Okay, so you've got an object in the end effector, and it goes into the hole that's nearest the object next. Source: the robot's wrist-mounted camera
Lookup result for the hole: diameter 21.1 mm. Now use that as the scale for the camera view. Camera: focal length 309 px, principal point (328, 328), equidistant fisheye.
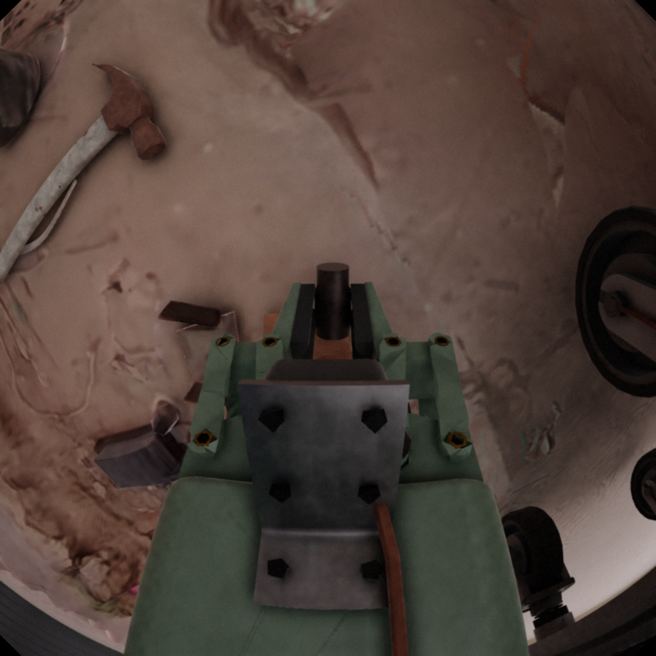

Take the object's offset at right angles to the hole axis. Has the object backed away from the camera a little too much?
No

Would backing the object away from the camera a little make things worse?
No

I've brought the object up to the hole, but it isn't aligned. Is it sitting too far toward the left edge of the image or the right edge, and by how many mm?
The right edge, 2 mm

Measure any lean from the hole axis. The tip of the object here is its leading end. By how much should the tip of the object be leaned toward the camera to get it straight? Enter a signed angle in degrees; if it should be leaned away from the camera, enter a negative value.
-11°

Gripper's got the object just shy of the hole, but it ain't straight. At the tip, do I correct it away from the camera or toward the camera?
Away
